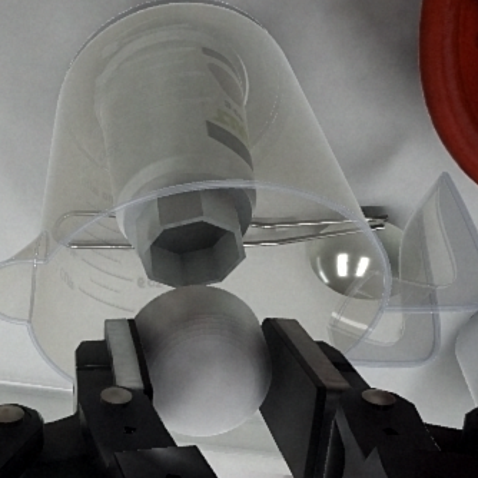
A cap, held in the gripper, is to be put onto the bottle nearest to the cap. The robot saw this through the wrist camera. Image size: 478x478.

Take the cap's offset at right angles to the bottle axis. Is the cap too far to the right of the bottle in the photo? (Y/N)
N

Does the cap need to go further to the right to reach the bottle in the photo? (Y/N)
Y

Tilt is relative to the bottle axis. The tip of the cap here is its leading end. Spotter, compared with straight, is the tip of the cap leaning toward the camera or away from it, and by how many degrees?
Away from the camera, 29°

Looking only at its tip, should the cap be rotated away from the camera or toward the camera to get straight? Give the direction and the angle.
Toward the camera, 29°

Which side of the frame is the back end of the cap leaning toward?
Right

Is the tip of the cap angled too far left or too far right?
Too far left

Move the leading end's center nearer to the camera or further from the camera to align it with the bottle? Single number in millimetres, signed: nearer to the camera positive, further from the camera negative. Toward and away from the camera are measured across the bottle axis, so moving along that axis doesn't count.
+4

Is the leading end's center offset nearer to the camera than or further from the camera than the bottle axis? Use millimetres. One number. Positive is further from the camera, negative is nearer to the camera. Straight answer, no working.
+4
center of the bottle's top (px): [192, 255]
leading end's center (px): [193, 351]
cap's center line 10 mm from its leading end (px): [201, 370]
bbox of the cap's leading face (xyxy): [122, 285, 263, 414]
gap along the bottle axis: 25 mm
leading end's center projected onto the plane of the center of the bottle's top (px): [182, 268]
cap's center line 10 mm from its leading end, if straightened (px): [197, 388]
